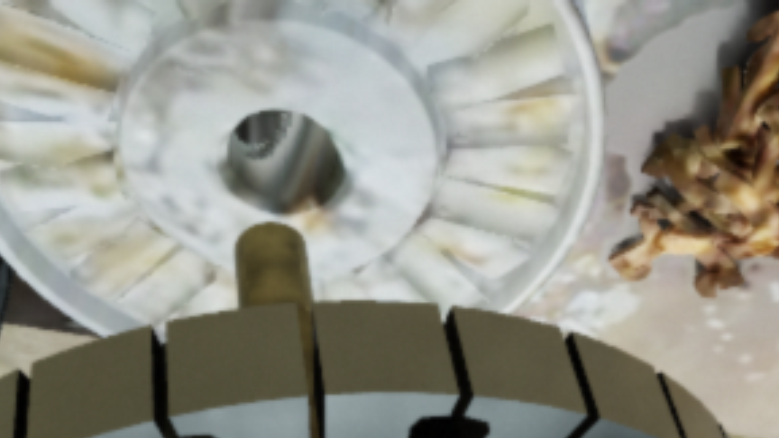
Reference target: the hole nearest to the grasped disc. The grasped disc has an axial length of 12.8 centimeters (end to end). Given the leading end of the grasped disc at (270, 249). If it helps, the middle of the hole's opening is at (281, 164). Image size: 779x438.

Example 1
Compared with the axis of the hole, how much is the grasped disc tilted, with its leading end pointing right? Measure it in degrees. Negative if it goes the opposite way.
-7

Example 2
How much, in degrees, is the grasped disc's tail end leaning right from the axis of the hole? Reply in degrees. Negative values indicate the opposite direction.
7

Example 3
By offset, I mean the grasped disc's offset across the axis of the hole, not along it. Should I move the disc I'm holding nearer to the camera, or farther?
I should move it farther.

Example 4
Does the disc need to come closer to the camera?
No.

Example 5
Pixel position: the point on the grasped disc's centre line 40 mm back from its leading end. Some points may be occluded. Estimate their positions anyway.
(289, 417)

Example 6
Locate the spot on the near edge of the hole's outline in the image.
(284, 111)

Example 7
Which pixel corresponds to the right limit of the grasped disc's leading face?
(306, 249)

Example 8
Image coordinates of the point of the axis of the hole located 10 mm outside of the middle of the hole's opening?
(279, 196)

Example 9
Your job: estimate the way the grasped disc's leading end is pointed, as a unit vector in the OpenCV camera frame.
[-0.16, -0.80, 0.58]

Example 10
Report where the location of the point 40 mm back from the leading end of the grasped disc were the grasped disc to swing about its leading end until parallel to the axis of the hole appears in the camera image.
(259, 419)

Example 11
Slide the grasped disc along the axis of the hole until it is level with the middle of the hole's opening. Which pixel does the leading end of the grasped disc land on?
(277, 134)

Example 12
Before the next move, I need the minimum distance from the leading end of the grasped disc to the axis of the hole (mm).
7.1 mm
